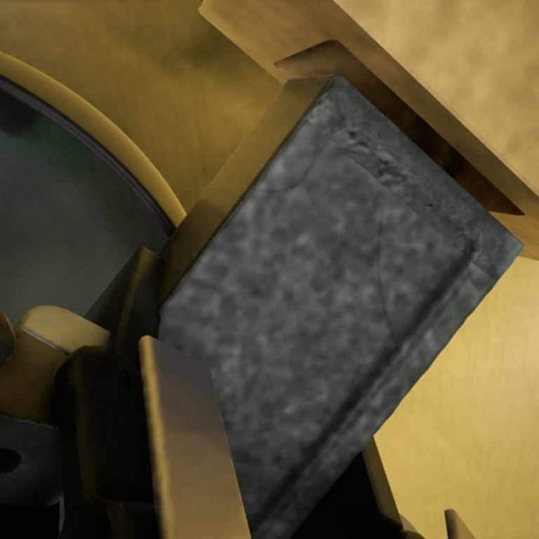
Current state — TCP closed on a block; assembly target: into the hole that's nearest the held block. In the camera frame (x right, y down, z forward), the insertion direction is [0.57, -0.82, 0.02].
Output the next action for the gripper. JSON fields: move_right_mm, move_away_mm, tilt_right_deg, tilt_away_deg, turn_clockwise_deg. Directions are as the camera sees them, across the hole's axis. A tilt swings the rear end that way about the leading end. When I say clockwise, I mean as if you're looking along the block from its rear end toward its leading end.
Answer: {"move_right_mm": -4.2, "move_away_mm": 4.7, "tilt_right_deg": 3, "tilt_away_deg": -5, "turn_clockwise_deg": 0}

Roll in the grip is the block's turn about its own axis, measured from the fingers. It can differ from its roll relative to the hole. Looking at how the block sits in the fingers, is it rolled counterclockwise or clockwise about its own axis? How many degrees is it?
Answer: counterclockwise, 1 deg

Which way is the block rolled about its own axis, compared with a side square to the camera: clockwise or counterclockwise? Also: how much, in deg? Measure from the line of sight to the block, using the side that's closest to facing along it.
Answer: clockwise, 24 deg

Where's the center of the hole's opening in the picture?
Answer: (393, 136)

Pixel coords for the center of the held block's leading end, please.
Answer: (404, 157)

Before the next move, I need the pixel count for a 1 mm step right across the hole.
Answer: 4.9

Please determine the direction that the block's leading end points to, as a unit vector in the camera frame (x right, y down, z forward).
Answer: [0.61, -0.79, -0.07]

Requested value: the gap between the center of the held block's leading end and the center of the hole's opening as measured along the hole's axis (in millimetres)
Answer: 4 mm

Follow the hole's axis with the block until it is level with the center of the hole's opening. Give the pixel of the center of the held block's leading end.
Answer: (415, 141)

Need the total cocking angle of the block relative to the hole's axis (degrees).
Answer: 6 deg
